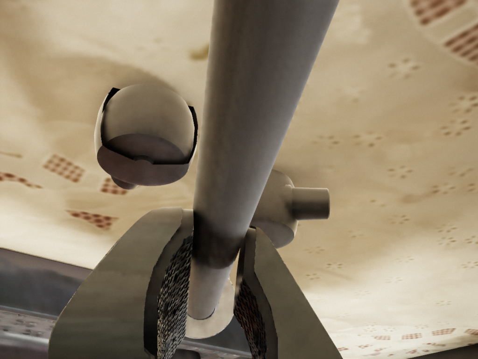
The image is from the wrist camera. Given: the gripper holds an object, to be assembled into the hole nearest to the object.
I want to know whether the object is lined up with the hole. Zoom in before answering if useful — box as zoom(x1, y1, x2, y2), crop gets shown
zoom(140, 250, 240, 350)
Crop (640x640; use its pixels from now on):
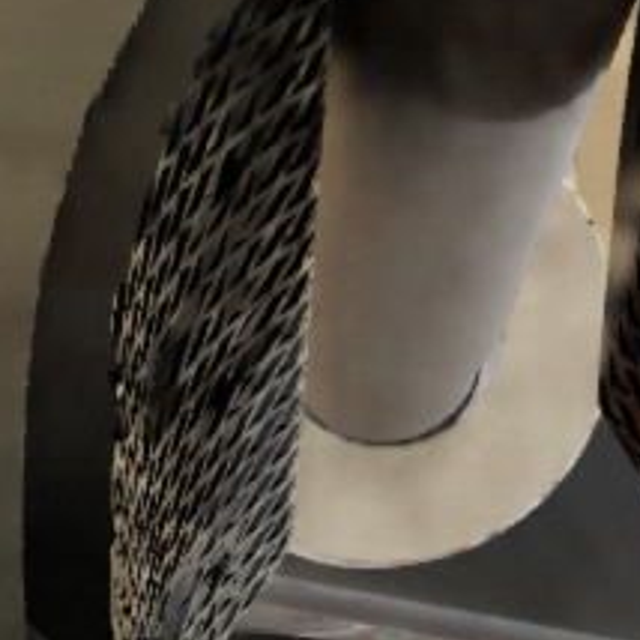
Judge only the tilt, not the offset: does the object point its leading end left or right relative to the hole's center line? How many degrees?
left, 1.0°
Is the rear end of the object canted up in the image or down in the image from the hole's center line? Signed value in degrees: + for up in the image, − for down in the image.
7.1
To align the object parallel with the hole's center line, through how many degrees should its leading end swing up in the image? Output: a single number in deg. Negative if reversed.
7.1
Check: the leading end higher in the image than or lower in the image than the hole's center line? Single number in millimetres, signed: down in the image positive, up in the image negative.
2.5
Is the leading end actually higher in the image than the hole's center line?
no
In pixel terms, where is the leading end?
(383, 342)
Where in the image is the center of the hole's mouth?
(386, 324)
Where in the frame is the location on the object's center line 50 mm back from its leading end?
(428, 157)
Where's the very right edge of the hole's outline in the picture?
(505, 324)
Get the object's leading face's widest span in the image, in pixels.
200 px
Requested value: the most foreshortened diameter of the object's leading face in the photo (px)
196 px
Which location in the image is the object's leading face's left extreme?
(283, 341)
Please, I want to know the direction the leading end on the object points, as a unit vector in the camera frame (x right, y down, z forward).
[-0.11, 0.40, 0.91]
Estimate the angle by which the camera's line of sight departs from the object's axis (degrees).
11.0°
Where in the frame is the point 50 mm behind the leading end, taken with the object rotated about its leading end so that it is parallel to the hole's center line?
(410, 279)
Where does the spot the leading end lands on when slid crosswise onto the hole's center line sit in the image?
(394, 302)
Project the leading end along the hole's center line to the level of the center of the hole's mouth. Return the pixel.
(375, 361)
